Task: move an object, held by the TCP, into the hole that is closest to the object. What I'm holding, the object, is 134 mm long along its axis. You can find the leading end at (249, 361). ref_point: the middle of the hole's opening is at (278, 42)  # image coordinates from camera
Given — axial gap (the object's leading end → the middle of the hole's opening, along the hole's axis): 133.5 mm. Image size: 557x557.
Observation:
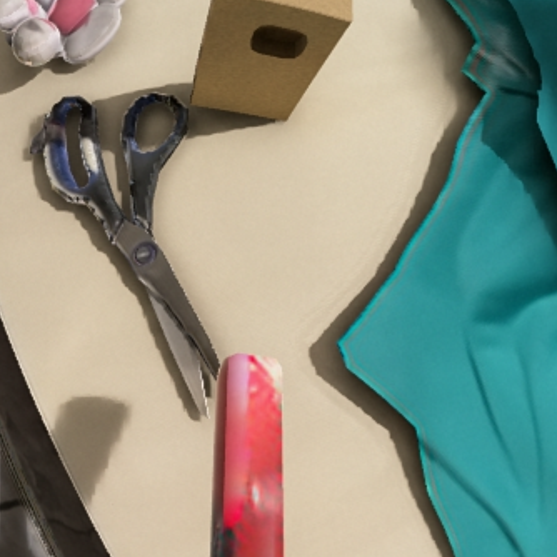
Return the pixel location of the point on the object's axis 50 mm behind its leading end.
(247, 502)
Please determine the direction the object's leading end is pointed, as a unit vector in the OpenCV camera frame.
[0.01, -0.90, 0.43]
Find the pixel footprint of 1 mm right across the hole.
2.4
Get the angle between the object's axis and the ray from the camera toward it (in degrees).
63 degrees
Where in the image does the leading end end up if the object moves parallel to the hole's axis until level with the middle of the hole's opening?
(277, 47)
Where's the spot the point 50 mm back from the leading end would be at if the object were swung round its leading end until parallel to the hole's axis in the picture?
(237, 499)
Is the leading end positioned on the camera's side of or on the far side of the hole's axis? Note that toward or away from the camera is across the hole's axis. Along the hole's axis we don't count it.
Far side
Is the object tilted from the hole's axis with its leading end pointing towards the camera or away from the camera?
Away
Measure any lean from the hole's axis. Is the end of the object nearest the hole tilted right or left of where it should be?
left
